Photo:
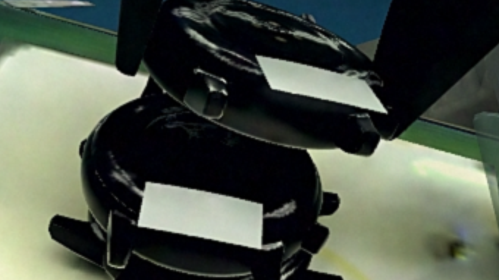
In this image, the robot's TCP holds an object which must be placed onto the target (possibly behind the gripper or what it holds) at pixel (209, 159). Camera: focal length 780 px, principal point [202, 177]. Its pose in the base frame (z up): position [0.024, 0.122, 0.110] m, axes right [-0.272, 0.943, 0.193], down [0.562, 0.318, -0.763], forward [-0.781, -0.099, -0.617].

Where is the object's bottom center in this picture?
[254, 91]
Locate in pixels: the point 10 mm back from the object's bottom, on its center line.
[273, 41]
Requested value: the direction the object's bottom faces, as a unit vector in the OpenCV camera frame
[-0.30, 0.83, 0.47]
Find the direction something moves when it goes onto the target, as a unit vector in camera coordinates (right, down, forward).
[-0.19, 0.76, 0.62]
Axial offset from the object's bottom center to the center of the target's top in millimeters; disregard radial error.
8.9 mm
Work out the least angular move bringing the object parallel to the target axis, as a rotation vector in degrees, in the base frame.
[4, 10, 0]
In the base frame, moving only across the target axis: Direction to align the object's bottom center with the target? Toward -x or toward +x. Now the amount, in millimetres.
11.9 mm +x
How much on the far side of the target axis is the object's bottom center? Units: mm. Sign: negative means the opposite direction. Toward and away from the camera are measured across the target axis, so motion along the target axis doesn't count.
11.5
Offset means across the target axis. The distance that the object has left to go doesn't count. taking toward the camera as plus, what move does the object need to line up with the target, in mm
+11.5 mm
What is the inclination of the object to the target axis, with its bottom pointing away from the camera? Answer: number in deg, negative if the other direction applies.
-10.0
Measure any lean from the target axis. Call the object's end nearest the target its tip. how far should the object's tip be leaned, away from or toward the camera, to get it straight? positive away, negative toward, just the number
+10.0°
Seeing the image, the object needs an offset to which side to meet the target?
The left
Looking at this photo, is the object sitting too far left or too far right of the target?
It's sitting too far right.
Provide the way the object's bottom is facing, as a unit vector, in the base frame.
[0.18, -0.07, -0.98]
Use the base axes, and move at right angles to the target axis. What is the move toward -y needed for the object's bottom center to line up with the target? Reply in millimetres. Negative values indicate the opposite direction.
3.5
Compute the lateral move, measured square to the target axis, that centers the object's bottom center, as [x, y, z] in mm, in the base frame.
[11.9, -3.5, 0.0]
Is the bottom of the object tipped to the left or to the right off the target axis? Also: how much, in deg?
4.8° left
